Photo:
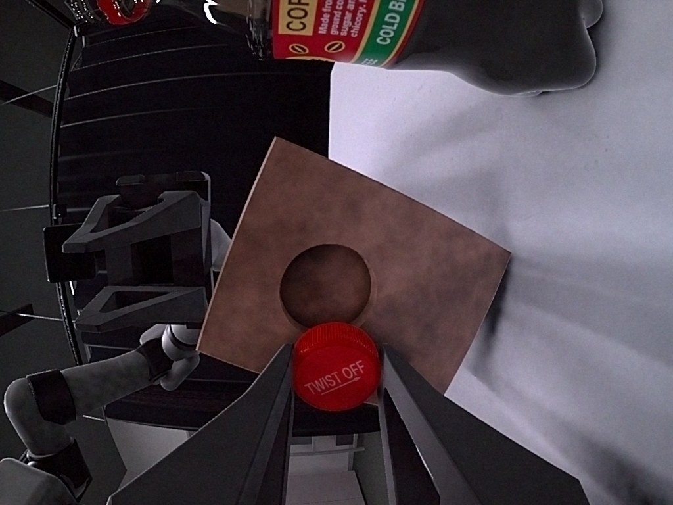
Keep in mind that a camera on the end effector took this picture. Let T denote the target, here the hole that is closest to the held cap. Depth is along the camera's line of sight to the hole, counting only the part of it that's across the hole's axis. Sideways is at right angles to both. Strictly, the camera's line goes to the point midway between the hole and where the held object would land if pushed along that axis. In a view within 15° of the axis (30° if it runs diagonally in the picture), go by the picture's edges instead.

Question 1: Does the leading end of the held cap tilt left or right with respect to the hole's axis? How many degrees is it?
right, 8°
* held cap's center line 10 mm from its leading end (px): (335, 375)
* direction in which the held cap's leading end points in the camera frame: [-0.04, -0.21, 0.98]
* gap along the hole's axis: 4.7 mm
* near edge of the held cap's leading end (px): (319, 324)
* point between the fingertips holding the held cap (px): (336, 356)
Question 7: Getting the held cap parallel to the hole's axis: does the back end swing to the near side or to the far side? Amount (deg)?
near side, 1°
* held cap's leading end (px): (334, 359)
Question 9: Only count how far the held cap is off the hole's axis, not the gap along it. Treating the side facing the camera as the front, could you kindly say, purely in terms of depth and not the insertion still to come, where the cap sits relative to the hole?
Behind it
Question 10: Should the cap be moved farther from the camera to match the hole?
No
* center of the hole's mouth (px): (329, 293)
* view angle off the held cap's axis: 32°
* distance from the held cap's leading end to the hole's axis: 23.3 mm
